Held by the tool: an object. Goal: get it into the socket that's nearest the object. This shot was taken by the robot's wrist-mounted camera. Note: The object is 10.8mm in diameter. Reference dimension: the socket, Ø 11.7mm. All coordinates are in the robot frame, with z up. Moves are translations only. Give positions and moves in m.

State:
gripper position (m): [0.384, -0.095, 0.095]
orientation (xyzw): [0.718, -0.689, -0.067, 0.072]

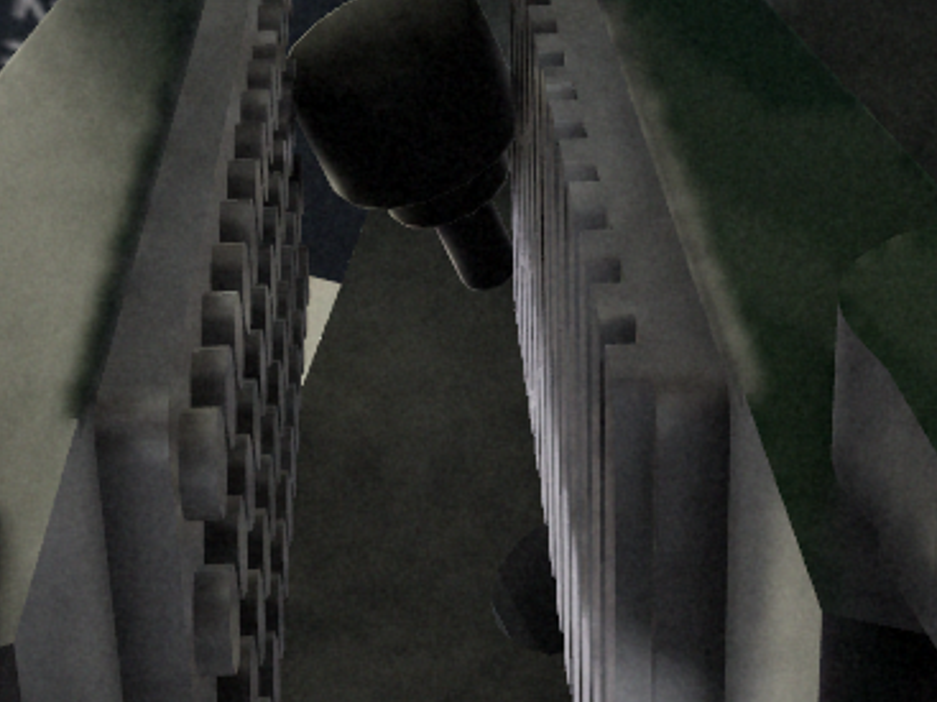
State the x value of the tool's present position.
0.384 m
